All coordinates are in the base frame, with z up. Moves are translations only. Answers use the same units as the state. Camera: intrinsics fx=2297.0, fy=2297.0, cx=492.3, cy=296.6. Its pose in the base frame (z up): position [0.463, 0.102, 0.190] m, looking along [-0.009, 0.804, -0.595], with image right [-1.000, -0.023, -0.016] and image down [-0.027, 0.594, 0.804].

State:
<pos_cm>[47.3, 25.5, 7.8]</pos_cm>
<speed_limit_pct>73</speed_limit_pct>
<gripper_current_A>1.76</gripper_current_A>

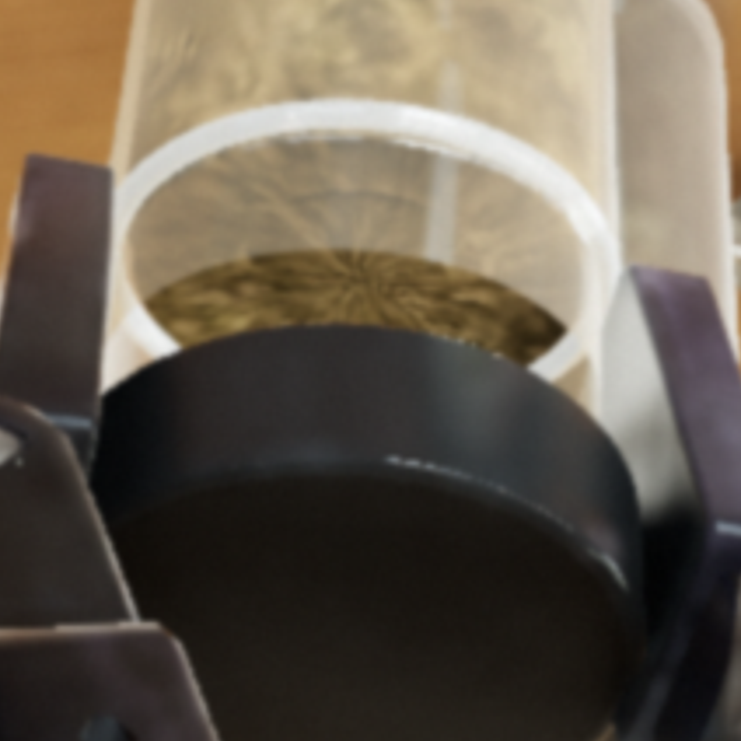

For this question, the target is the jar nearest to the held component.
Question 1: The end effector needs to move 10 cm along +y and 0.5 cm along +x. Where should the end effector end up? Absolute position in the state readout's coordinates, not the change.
[47.8, 35.5, 7.8]
